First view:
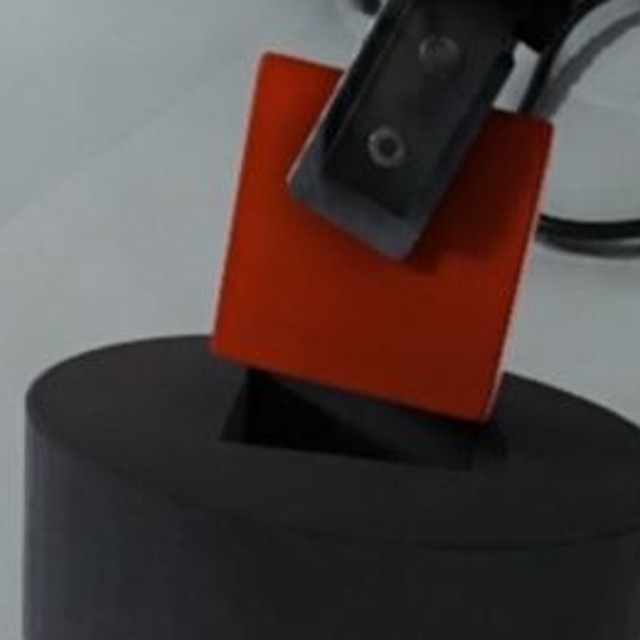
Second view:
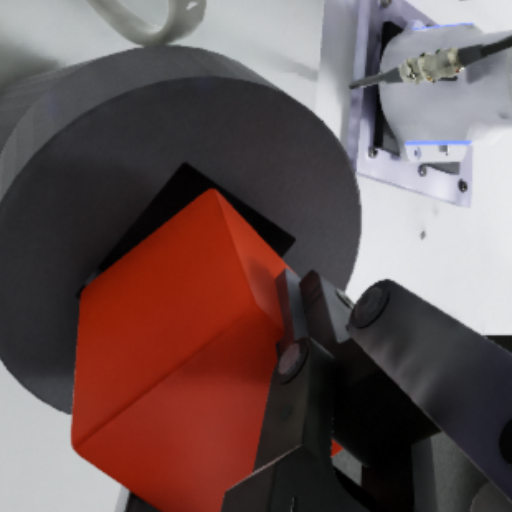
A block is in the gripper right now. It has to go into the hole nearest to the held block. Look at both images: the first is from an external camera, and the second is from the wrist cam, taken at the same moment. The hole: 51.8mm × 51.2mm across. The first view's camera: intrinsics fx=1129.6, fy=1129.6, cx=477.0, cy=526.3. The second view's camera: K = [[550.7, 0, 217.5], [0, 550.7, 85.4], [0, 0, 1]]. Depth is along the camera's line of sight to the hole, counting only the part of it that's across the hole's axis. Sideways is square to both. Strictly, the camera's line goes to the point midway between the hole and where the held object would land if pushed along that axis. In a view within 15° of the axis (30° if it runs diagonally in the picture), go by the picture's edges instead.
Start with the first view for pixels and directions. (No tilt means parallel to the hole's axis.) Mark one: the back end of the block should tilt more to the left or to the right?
left

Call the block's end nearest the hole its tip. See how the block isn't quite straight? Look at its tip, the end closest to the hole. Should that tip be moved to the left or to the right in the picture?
Right

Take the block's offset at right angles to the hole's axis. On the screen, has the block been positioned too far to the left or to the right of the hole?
It has been positioned too far to the left.

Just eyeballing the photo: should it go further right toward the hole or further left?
It should go further right.

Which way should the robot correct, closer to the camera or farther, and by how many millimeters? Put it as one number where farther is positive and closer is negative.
-2 mm

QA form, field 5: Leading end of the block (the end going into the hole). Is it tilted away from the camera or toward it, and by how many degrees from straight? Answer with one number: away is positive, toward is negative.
-7°

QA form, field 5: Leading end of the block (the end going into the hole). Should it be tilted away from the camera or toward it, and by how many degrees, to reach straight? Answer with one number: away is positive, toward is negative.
7°

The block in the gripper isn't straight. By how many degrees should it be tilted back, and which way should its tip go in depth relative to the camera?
7°, tip away from the camera
